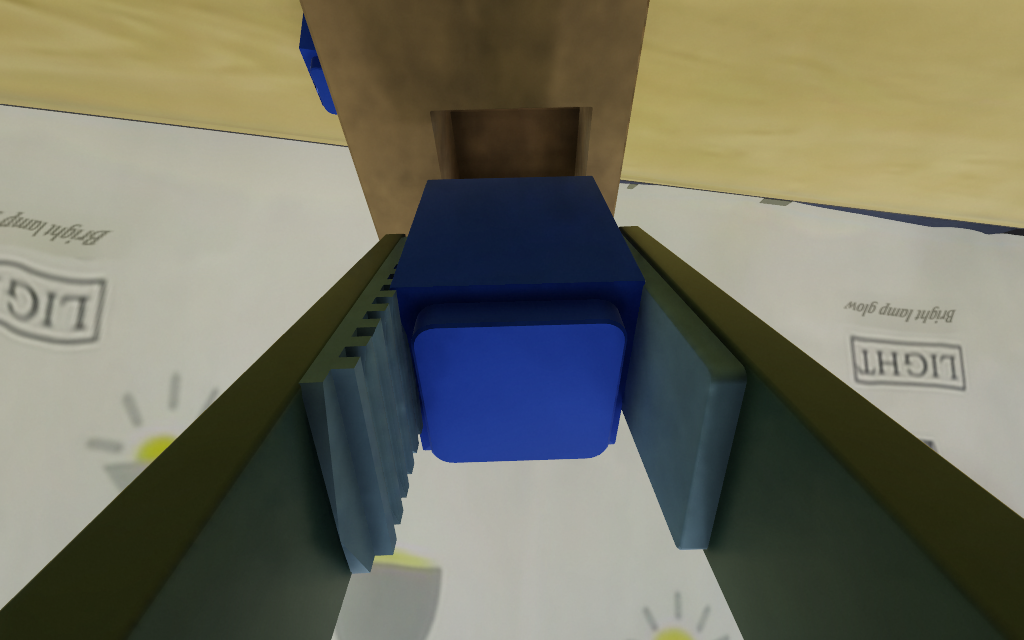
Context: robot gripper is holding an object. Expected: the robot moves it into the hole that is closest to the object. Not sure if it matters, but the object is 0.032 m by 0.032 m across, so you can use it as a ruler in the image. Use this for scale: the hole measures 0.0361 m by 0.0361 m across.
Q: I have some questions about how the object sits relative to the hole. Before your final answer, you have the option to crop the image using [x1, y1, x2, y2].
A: [250, 20, 770, 540]
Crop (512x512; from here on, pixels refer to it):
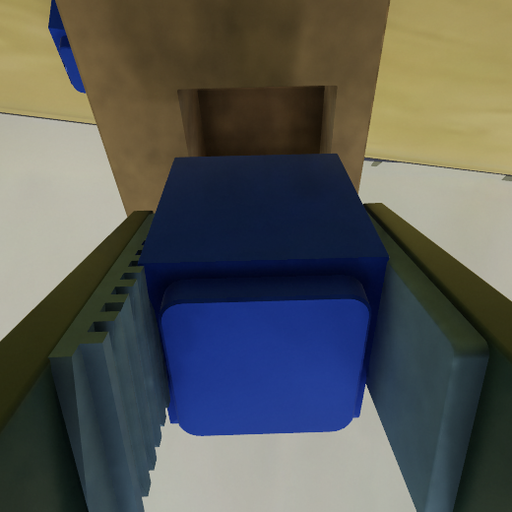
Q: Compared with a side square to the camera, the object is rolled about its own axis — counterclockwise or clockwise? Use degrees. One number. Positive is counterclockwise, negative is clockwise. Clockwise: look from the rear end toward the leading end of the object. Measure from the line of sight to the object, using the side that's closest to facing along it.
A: -2
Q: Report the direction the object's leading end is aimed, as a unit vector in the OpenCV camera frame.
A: [-0.03, -0.59, 0.80]
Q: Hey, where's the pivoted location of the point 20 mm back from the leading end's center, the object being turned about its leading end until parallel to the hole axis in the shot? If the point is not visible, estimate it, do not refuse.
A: [254, 299]
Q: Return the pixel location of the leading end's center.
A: [257, 228]
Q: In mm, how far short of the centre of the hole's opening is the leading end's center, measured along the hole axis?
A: 26.7 mm
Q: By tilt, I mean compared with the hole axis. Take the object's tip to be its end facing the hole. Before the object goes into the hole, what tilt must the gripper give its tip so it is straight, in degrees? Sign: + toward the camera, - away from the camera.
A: +13°
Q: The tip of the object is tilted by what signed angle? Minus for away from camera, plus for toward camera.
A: -13°
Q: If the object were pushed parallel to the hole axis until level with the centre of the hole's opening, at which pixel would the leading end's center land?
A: [260, 158]
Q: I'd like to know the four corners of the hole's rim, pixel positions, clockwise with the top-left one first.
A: [176, 89], [337, 85], [324, 212], [198, 214]
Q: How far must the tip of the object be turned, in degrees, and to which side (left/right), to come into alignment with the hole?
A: 3 degrees, right
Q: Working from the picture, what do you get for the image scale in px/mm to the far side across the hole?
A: 3.5
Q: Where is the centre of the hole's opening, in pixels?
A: [259, 158]
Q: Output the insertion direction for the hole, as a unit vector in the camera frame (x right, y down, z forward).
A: [0.02, -0.76, 0.65]
